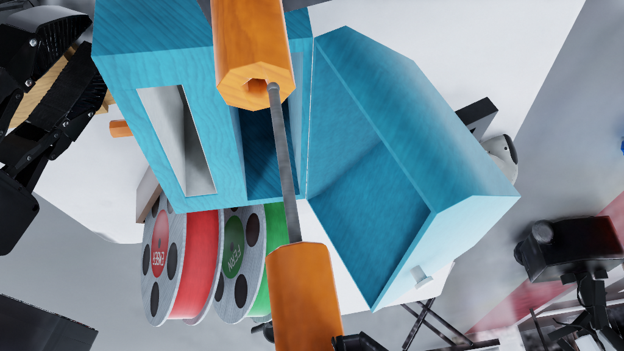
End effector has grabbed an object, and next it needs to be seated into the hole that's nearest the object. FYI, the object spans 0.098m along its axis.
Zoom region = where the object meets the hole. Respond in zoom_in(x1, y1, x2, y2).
zoom_in(180, 0, 400, 220)
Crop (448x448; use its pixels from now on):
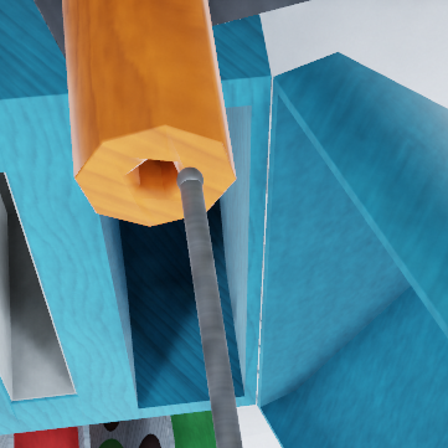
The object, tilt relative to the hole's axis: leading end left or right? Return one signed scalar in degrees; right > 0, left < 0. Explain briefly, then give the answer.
Leading end at [188, 169]
30 mm back along its center line: [218, 369]
If it were straight, that would be at [215, 368]
The difference has a component of 3.0 px right
At about 8.35 px/mm, that's 3.0 / 8.35 = 0.4 mm
Its rear end leans asin(0.4 / 30) = 1° that way, so its leading end points left
=> -1
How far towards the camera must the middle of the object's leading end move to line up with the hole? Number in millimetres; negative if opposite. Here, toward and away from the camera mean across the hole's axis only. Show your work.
Leading end at [188, 169], hole at [157, 180]
Gap along the axis ≈ 7.6 mm
Pushed straight in, it lands at [182, 125]
Its miss has a component of 51.4 px closer to the camera
Scale that way ≈ 4.55 px/mm
Offset = 51.4 / 4.55 = 11.3 mm
=> -11.3
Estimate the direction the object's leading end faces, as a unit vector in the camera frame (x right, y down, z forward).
[-0.15, -0.88, 0.45]
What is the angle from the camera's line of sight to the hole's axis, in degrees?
52°
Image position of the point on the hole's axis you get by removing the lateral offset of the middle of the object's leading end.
[162, 222]
